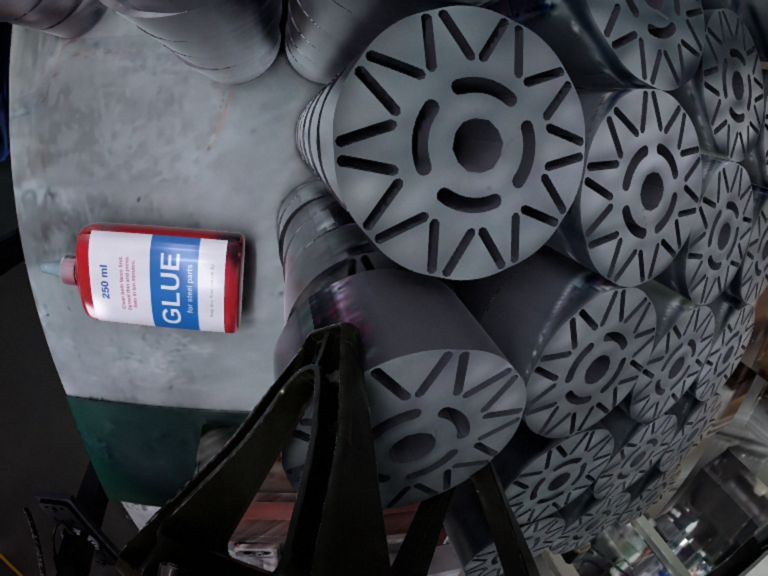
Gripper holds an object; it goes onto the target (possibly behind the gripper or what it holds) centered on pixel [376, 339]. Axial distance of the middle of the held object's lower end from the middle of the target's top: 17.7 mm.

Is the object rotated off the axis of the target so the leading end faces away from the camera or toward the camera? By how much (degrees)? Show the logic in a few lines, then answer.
If it were straight, the object would be seen about 37° from end-on
It's seen about 44° from end-on
Its tail end leans 44 - 37 = 7° away from the camera, so its leading end points toward the camera
Answer: Toward, 7 deg
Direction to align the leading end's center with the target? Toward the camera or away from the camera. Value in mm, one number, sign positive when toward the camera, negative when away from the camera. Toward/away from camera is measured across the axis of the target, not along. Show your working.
Leading end at (376, 360), target at (376, 339)
Gap along the axis ≈ 17.7 mm
Pushed straight on, it lands at (367, 336)
Its miss has a component of 6.3 px toward the camera
Scale that way ≈ 2.07 px/mm
Offset = 6.3 / 2.07 = 3.0 mm
Answer: -3.0
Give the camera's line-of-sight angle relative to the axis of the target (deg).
34 deg
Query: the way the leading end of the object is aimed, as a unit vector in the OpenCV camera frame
[-0.27, -0.49, 0.83]
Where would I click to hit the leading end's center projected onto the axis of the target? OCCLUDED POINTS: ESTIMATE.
(387, 363)
